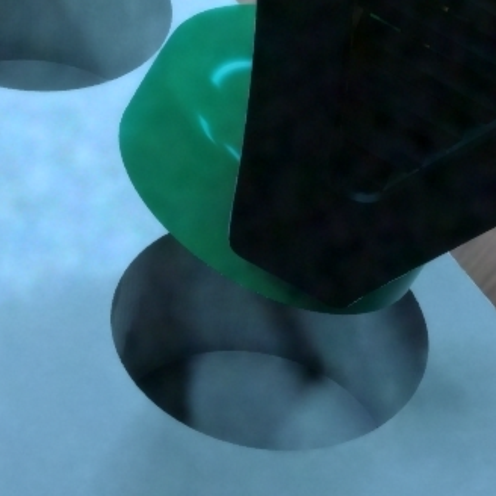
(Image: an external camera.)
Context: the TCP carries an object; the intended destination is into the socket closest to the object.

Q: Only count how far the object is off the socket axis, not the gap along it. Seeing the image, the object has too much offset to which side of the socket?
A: The left
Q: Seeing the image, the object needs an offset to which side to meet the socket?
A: The right
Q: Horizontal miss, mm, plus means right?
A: -3 mm
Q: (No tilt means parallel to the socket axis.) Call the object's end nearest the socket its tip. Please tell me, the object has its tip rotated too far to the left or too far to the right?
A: Too far to the left.
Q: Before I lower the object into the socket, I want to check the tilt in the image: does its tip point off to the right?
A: No
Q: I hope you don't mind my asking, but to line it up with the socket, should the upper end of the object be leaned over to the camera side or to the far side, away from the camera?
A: Camera side
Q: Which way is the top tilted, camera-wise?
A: Away from the camera.
